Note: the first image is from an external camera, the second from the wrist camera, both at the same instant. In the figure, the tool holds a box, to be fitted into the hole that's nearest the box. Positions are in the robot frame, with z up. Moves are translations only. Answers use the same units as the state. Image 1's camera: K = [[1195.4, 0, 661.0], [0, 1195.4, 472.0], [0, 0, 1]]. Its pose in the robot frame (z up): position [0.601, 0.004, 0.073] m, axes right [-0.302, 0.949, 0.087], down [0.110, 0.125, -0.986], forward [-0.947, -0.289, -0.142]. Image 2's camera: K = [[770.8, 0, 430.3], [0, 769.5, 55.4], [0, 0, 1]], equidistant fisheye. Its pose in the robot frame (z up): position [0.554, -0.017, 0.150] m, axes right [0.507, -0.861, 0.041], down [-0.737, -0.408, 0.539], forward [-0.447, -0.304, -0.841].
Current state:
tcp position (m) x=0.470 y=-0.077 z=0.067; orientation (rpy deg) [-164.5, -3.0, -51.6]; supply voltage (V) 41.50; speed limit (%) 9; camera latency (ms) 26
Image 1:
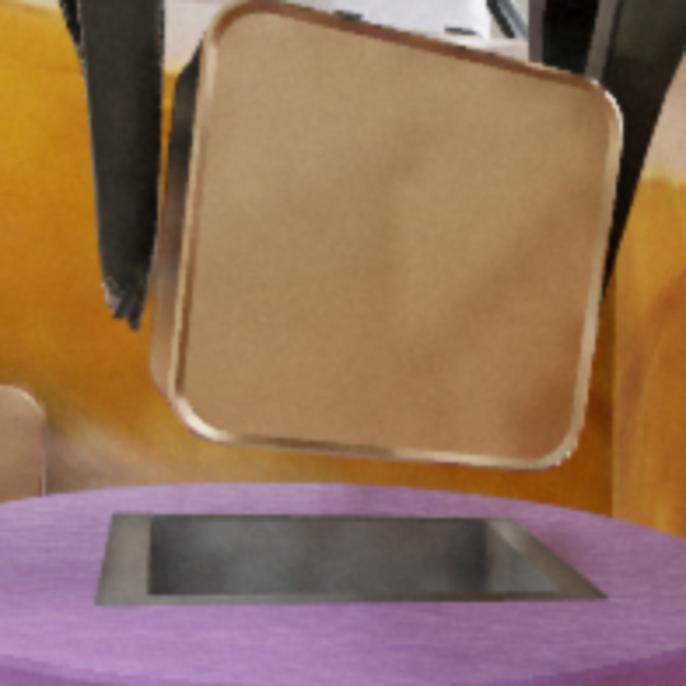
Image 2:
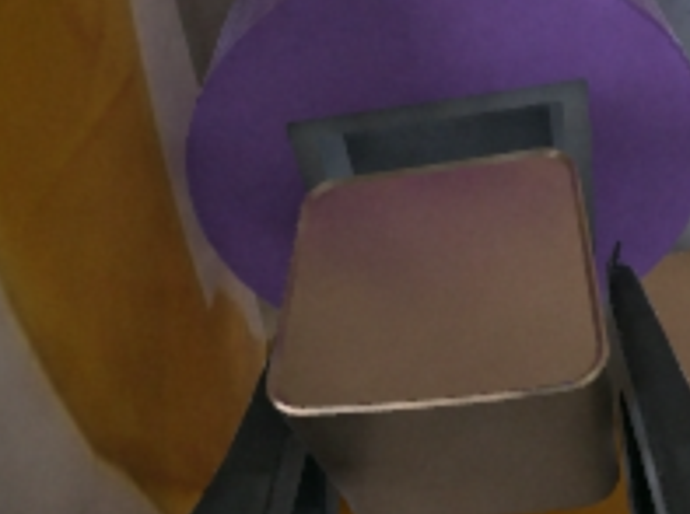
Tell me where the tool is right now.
x=0.470 y=-0.077 z=0.067

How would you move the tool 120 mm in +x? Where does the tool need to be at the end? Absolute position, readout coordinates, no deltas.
x=0.590 y=-0.077 z=0.067

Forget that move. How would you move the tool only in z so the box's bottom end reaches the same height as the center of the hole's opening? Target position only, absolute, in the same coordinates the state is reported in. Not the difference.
x=0.470 y=-0.077 z=0.052
